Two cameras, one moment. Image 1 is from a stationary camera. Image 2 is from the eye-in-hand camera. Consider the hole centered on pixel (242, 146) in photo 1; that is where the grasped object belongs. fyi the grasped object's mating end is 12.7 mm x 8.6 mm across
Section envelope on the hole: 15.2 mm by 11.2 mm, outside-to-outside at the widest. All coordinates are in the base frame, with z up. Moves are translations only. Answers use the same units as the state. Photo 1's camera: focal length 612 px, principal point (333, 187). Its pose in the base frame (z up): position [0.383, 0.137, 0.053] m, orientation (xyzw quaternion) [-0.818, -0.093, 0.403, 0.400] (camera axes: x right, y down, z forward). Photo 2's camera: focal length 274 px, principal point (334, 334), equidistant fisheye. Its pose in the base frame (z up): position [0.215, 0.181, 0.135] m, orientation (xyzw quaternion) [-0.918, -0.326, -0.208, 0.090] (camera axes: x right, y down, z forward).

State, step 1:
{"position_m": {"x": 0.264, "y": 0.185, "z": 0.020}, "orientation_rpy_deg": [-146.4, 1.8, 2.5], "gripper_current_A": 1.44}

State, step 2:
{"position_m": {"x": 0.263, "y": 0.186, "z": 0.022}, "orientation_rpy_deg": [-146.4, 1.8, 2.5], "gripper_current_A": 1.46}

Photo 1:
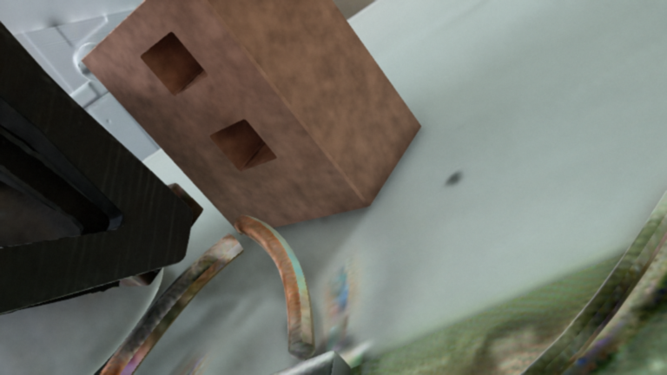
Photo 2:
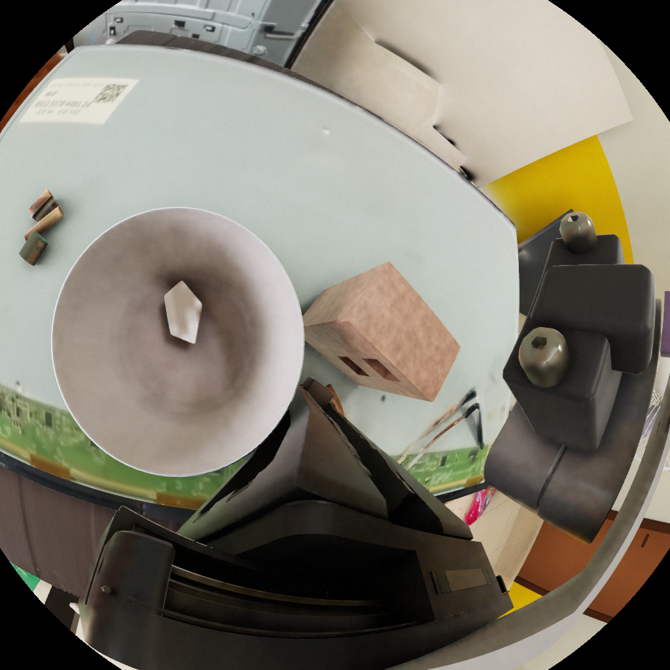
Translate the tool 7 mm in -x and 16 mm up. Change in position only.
{"x": -0.007, "y": 0.000, "z": 0.016}

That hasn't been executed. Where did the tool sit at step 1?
{"x": 0.264, "y": 0.185, "z": 0.020}
